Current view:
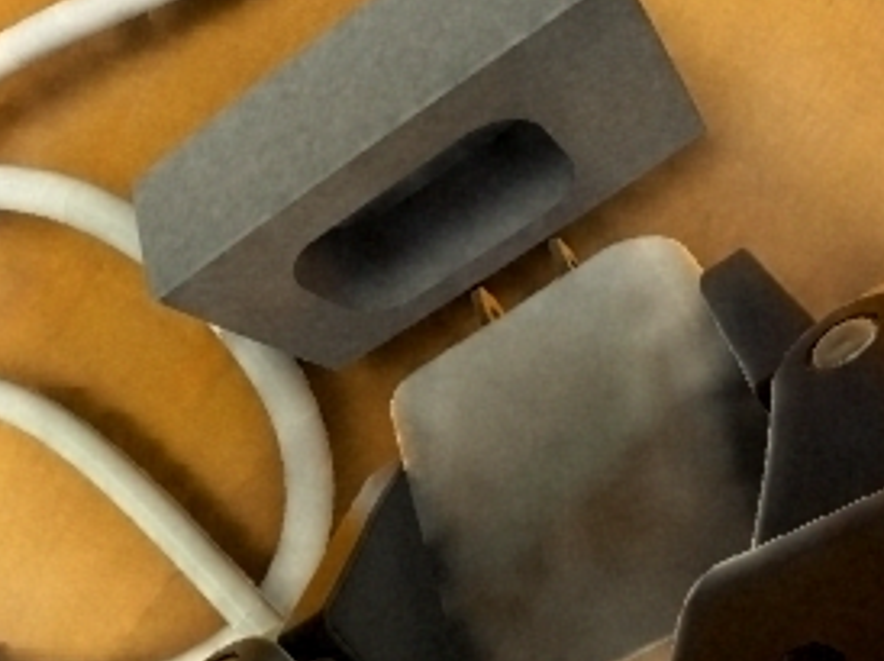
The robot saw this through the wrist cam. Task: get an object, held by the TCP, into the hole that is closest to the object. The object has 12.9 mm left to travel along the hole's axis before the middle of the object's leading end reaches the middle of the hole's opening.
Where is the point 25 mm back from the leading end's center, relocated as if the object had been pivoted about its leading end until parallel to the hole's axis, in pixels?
[601, 427]

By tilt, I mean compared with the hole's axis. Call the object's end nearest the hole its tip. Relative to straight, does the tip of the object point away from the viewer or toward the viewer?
away

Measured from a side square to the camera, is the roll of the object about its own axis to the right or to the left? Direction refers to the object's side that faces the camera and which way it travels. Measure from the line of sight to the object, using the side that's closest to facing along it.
Left

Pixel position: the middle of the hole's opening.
[437, 225]

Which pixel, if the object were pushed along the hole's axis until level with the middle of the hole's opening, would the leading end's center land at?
[486, 200]

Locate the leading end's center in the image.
[521, 271]

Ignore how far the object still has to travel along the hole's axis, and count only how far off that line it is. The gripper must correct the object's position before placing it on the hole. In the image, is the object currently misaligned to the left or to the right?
To the right

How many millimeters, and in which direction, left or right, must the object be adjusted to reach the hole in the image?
8 mm, left

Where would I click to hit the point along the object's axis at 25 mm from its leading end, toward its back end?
[583, 414]

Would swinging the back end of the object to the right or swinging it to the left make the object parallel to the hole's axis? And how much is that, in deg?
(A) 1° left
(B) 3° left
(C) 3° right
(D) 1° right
C

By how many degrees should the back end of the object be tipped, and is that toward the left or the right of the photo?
3°, toward the right.
